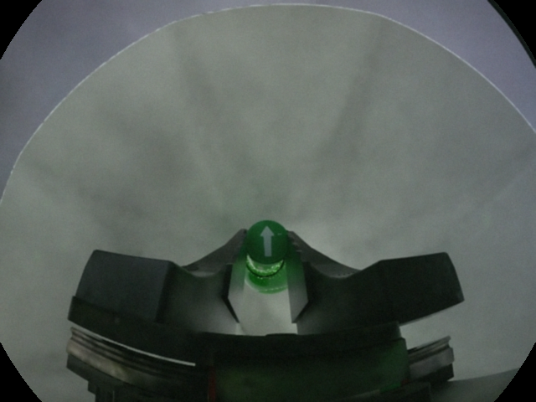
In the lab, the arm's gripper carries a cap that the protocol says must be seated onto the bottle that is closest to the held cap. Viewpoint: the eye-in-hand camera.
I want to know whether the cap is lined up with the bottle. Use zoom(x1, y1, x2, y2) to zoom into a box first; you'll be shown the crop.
zoom(210, 200, 310, 300)
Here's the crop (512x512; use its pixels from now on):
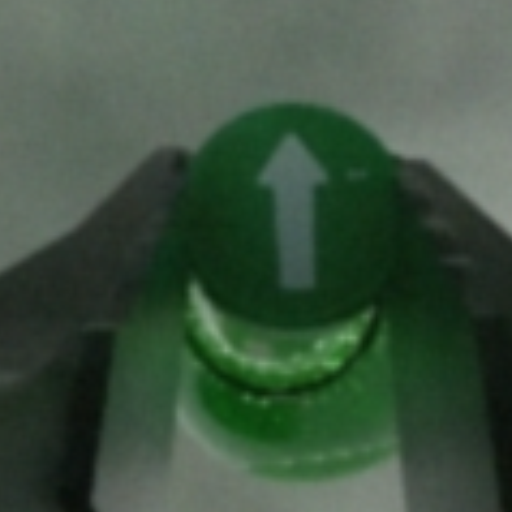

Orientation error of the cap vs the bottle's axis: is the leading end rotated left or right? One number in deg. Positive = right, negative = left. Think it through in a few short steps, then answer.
Leading end at (291, 230)
10 mm back along its center line: (293, 216)
If it were straight, that would be at (285, 215)
The difference has a component of 8.0 px right
At about 7.91 px/mm, that's 8.0 / 7.91 = 1.0 mm
Its tail end leans asin(1.0 / 10) = 6° that way, so its leading end points left
=> -6

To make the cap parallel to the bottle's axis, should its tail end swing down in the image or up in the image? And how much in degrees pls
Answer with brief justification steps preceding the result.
Leading end at (291, 230)
10 mm back along its center line: (293, 216)
If it were straight, that would be at (285, 215)
The difference has a component of 1.0 px down in the image
At about 7.71 px/mm, that's 1.0 / 7.71 = 0.1 mm
Its tail end leans asin(0.1 / 10) = 1° that way, so its leading end points up in the image
=> up, 1°

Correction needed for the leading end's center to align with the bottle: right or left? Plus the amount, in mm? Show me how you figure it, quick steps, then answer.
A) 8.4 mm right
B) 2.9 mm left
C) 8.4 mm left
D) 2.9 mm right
Leading end at (291, 230), bottle at (271, 282)
Gap along the axis ≈ 2.6 mm
Pushed straight on, it lands at (293, 234)
Its miss has a component of 21.5 px right
Scale that way ≈ 7.29 px/mm
Offset = 21.5 / 7.29 = 2.9 mm
=> B

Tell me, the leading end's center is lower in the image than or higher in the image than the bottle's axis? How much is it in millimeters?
higher, 6.8 mm

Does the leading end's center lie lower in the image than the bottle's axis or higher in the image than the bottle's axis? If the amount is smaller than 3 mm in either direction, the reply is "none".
higher

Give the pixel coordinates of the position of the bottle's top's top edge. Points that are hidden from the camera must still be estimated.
(272, 194)

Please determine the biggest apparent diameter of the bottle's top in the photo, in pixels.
181 px

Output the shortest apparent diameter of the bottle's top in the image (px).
175 px

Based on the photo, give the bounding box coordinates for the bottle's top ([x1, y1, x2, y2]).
[182, 195, 362, 372]

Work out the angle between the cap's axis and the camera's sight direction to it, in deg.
11°
